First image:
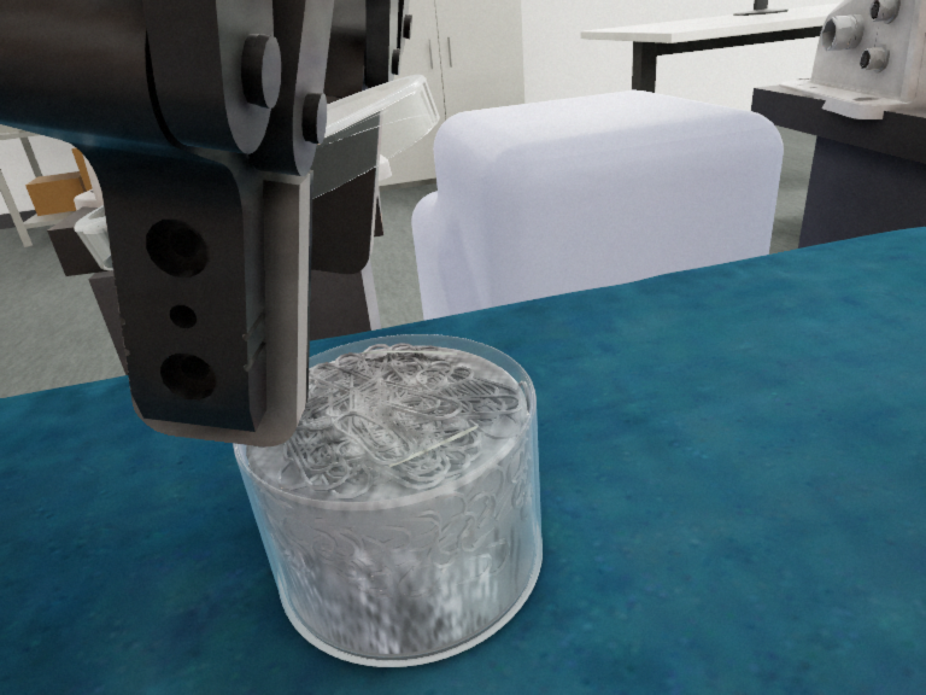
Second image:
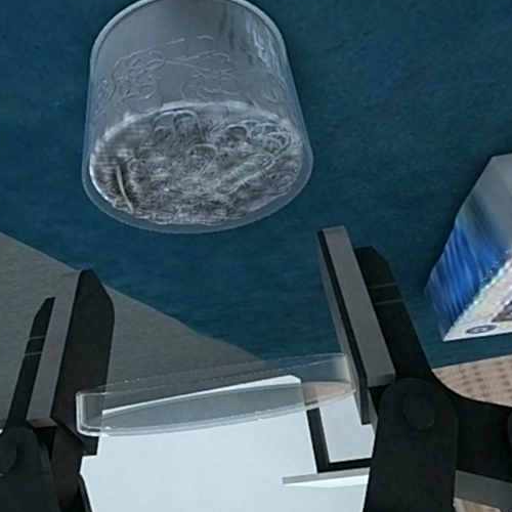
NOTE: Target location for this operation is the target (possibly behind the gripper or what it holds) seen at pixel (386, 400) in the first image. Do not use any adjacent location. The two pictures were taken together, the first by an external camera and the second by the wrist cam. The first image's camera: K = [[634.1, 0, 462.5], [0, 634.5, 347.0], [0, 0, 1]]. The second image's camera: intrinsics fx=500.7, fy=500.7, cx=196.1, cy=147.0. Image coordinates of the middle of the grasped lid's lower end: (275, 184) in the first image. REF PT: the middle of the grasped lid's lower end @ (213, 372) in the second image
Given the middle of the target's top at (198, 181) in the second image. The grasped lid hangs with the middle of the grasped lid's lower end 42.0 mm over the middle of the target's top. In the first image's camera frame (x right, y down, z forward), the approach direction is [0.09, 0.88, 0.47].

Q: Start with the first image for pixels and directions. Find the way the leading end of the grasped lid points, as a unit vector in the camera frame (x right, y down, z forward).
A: [0.35, 0.83, 0.44]

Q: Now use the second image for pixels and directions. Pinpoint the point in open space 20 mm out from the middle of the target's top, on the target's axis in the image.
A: (204, 254)

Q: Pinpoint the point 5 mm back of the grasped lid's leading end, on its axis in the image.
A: (216, 396)

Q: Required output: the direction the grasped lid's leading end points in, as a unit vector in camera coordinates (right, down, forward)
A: [-0.13, -0.92, 0.37]

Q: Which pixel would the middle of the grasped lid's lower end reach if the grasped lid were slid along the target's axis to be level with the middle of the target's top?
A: (199, 208)

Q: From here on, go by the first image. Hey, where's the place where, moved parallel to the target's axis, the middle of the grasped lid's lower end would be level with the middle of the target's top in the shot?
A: (323, 396)

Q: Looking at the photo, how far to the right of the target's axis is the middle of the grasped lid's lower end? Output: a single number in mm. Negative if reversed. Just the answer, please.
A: -11.8

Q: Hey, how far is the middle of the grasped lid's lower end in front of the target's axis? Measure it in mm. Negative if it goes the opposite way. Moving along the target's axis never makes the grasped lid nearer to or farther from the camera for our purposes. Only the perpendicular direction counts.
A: -6.2

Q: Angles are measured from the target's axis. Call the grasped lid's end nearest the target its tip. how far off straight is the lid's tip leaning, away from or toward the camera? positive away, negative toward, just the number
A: -4.0°

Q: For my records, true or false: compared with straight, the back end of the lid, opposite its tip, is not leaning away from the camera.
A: False

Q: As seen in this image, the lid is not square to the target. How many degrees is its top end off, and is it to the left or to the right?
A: 14.8 degrees, to the left
